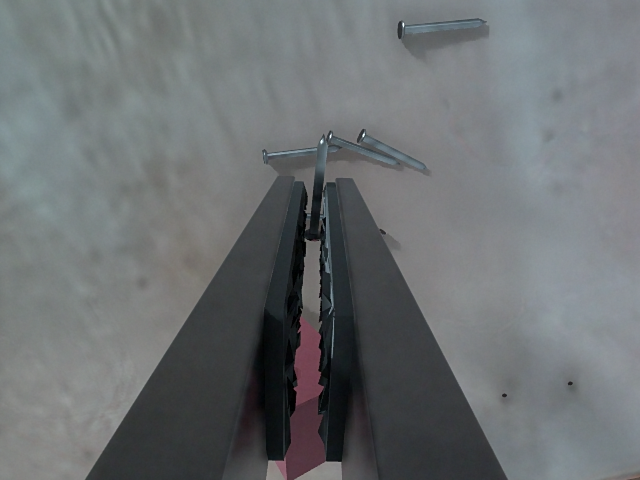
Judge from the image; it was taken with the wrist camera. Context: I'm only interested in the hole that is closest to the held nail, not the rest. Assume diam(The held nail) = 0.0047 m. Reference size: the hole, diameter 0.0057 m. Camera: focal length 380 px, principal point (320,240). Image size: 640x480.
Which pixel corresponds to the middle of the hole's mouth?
(290,374)
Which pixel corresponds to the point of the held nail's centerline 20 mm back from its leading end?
(321,153)
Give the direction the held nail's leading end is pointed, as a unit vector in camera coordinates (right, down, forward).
[-0.10, 0.85, 0.53]
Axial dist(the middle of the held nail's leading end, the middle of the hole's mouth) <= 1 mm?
No
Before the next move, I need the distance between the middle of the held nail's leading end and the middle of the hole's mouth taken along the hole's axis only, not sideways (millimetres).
31 mm
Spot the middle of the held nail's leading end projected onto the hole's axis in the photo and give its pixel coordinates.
(283,253)
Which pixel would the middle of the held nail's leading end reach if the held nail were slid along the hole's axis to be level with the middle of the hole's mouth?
(315,348)
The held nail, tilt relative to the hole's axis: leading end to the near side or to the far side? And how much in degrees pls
Far side, 11°
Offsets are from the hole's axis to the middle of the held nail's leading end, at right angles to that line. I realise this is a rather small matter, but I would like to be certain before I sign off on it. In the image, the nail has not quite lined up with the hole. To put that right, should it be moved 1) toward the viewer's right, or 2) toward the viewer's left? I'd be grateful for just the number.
2
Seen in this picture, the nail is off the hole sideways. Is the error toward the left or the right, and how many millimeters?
Toward the right, 7 mm
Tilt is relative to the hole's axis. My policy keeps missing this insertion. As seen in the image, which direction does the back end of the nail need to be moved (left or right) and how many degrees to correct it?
Left, 6 degrees
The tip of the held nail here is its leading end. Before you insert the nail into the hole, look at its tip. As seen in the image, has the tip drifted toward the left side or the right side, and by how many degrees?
The left side, 6 degrees
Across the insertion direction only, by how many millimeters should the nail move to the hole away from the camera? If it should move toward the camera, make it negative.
-9 mm
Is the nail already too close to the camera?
No
